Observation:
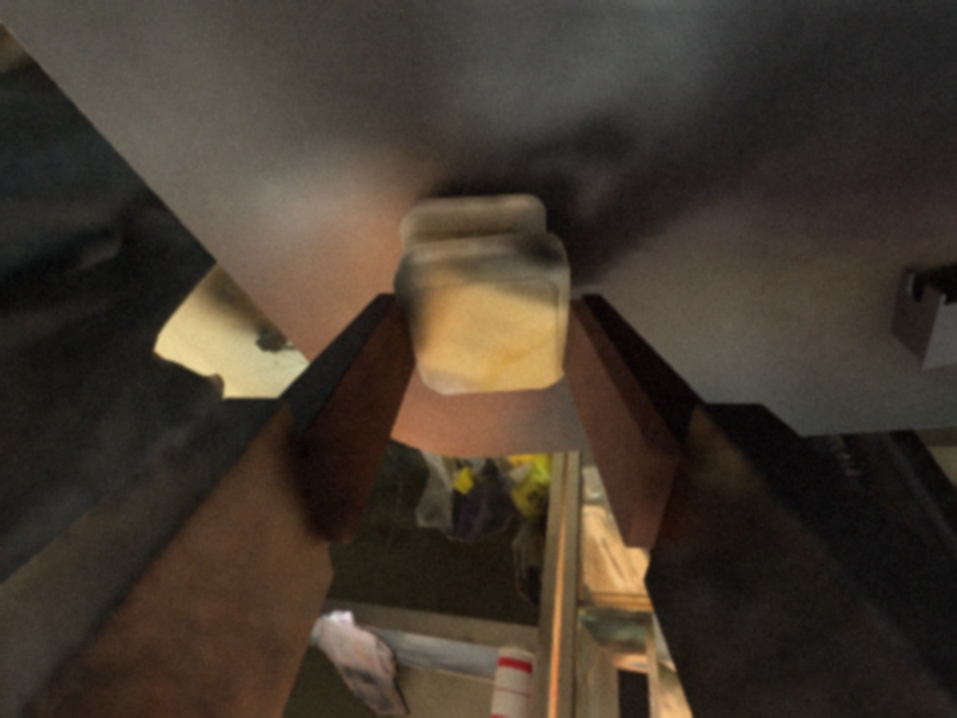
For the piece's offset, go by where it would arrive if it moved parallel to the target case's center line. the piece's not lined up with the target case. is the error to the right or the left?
to the right
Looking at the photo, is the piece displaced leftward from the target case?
No
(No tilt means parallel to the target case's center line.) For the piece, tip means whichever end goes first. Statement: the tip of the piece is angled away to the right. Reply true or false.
false
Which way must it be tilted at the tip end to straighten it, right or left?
right
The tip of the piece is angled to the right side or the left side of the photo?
It is angled to the left side.
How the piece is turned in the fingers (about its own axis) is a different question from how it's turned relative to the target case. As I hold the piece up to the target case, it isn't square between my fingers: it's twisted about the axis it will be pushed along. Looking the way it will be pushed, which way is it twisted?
Counterclockwise
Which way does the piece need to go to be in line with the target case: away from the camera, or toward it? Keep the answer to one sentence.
It needs to go away from the camera.
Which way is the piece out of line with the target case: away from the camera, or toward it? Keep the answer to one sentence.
It is out of line toward the camera.
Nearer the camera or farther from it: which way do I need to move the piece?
Farther from it.
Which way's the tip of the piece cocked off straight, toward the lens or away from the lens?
Away
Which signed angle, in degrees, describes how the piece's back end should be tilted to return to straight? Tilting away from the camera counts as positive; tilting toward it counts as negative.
+4°
